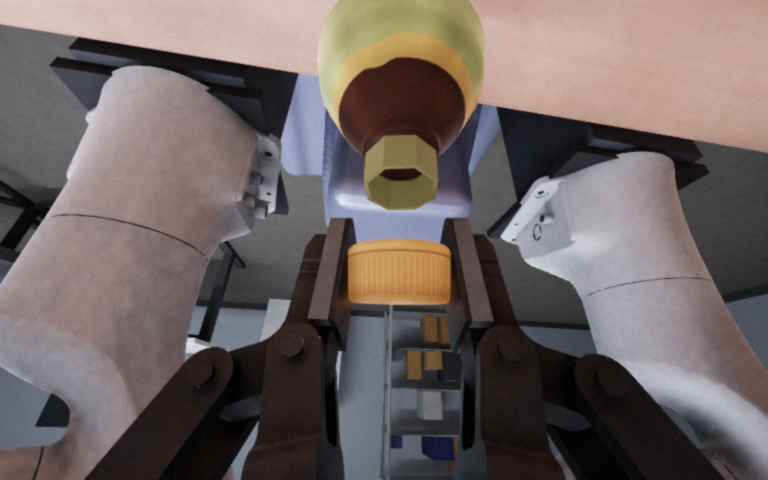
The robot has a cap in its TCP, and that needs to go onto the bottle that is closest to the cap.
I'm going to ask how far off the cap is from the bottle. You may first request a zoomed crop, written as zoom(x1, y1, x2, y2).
zoom(270, 90, 480, 300)
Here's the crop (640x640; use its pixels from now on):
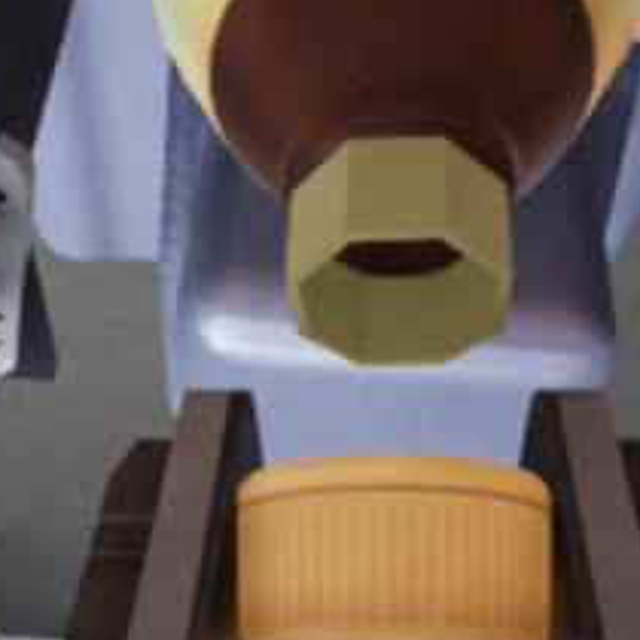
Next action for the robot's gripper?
Tilt the cap's rear end 13 degrees toward the viewer, pivoting on its leading end. Move the cap 2 mm toward the viewer. Then slide it straight on.
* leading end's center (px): (392, 488)
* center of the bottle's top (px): (398, 305)
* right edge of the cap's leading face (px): (547, 489)
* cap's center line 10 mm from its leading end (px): (392, 585)
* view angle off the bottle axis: 53 degrees
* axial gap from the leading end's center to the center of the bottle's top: 22 mm
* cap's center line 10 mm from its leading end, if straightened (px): (391, 580)
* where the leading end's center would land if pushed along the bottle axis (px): (393, 316)
